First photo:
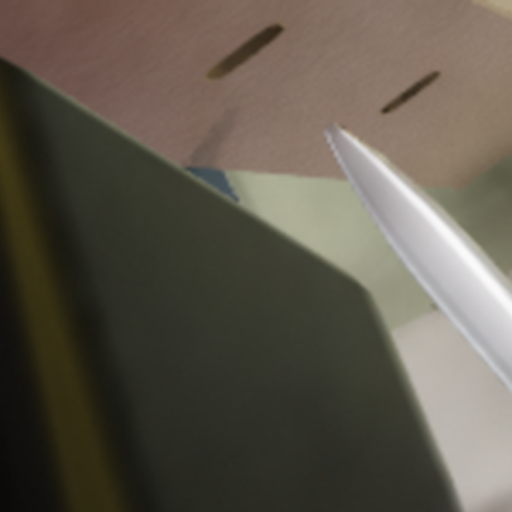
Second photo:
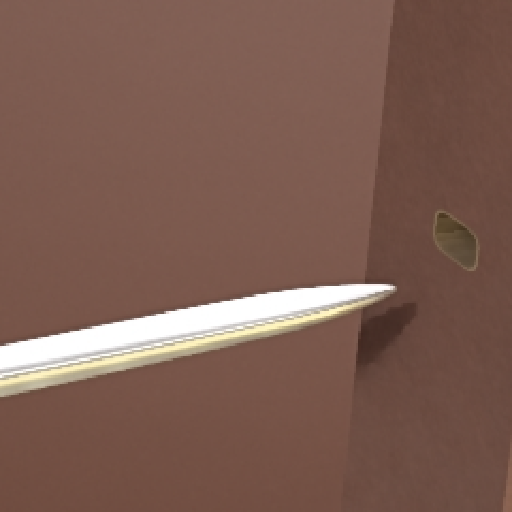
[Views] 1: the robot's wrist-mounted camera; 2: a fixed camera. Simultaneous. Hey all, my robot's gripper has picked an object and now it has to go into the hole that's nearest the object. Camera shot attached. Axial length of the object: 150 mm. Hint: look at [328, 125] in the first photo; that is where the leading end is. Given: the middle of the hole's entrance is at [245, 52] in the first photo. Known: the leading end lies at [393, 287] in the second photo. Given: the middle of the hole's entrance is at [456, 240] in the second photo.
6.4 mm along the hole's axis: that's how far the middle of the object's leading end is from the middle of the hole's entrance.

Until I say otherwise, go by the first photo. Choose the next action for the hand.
Tilt the object's rear end 7 degrees to the left, pivoting on its leading end. Move the object 2 mm to the left and 2 mm toward the viewer. Then slide it straight in.
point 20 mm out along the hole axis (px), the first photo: [412, 298]
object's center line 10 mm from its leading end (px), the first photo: [423, 235]
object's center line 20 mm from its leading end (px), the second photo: [198, 329]
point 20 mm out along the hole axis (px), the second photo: [245, 267]
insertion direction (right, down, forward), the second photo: [0.86, -0.11, 0.49]
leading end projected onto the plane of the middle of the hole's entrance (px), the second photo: [460, 279]
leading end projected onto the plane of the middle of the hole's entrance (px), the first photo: [274, 45]
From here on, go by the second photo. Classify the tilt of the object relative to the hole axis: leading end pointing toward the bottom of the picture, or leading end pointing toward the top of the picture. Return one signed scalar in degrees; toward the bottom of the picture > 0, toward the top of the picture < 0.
-4
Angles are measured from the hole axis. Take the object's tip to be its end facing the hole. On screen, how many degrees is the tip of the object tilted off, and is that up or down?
4°, up
